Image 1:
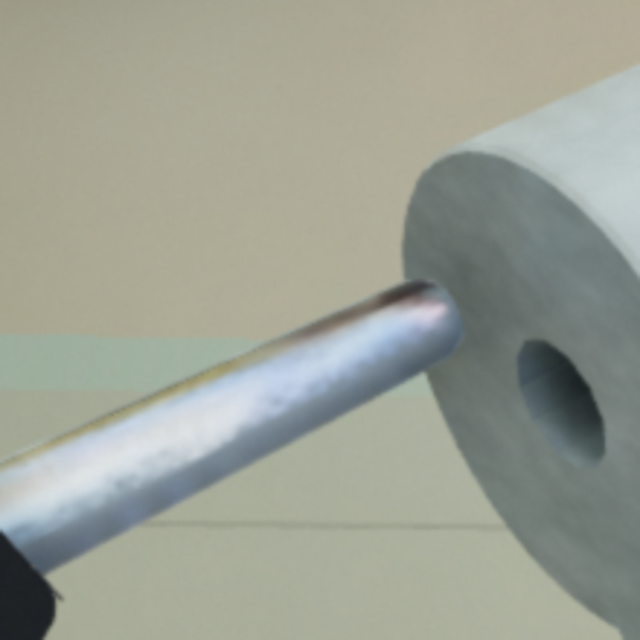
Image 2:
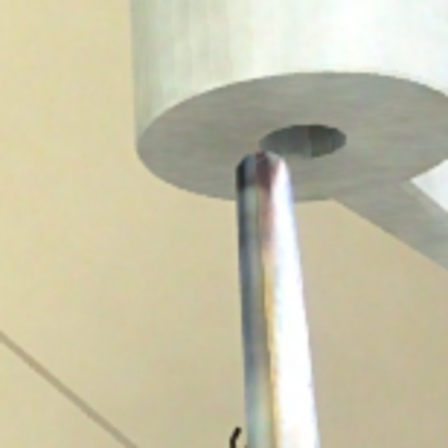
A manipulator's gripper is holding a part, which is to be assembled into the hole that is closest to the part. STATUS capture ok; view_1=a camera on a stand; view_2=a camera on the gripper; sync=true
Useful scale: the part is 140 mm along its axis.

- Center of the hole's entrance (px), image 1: (560, 404)
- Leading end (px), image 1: (447, 309)
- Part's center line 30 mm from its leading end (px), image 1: (109, 475)
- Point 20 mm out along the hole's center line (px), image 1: (353, 514)
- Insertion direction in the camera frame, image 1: [0.73, -0.42, 0.53]
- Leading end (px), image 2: (260, 156)
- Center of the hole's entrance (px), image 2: (302, 142)
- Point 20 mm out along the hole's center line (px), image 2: (314, 284)
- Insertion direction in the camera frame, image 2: [-0.03, -0.92, 0.39]
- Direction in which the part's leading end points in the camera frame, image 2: [-0.04, -0.92, 0.39]
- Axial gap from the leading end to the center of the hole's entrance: 5.6 mm
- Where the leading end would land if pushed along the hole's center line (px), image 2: (257, 117)
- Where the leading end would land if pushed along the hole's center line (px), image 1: (504, 281)
